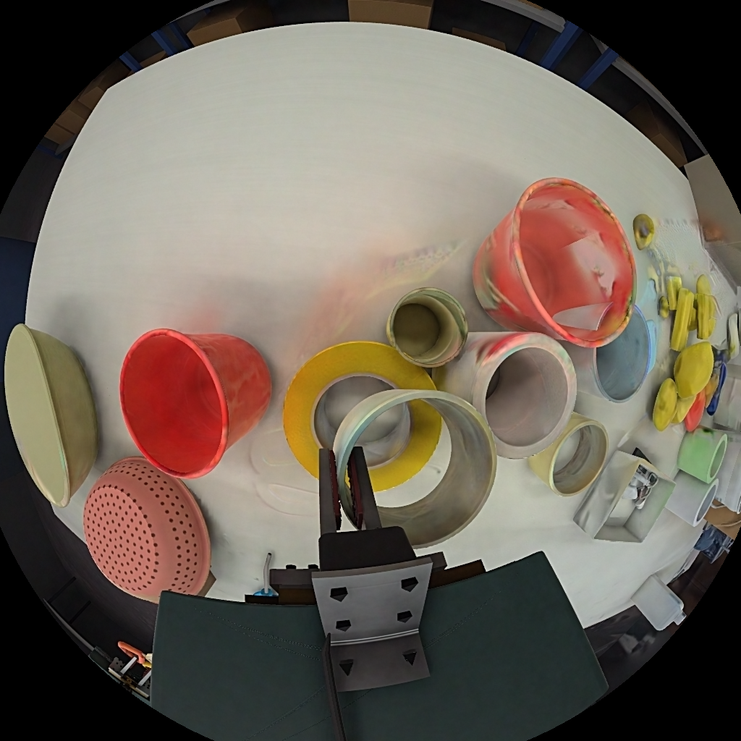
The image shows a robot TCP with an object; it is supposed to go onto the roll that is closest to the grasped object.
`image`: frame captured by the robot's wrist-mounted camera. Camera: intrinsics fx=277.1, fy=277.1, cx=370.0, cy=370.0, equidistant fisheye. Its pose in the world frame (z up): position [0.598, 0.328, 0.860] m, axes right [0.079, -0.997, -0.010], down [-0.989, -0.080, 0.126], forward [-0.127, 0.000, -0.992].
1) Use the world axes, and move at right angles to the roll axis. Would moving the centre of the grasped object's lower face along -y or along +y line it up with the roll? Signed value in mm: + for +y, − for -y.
27
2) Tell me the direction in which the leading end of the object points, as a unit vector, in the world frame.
[-0.20, 0.17, -0.97]
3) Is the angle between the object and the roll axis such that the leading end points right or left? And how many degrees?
Left, 11.0 degrees
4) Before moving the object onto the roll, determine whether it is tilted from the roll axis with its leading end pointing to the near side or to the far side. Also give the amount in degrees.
Far side, 10.2 degrees
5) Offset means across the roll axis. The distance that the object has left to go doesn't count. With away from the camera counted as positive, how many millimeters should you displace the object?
-11 mm
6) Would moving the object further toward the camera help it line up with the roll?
Yes
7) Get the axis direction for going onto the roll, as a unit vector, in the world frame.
[0.00, 0.00, -1.00]
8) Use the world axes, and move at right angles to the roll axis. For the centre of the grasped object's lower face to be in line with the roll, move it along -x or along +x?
+x
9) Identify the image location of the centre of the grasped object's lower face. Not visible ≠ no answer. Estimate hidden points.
(398, 453)
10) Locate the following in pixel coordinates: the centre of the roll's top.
(361, 424)
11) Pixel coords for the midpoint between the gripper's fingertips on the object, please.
(340, 458)
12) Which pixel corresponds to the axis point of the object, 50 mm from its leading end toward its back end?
(423, 475)
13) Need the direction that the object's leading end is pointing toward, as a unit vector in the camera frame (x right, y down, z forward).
[-0.17, 0.06, 0.98]
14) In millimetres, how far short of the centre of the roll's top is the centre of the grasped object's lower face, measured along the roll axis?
Unclear from this far: probably 35 to 59 mm. A closer look would settle it.
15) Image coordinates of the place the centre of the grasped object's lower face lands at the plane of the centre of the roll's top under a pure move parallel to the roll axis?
(394, 434)
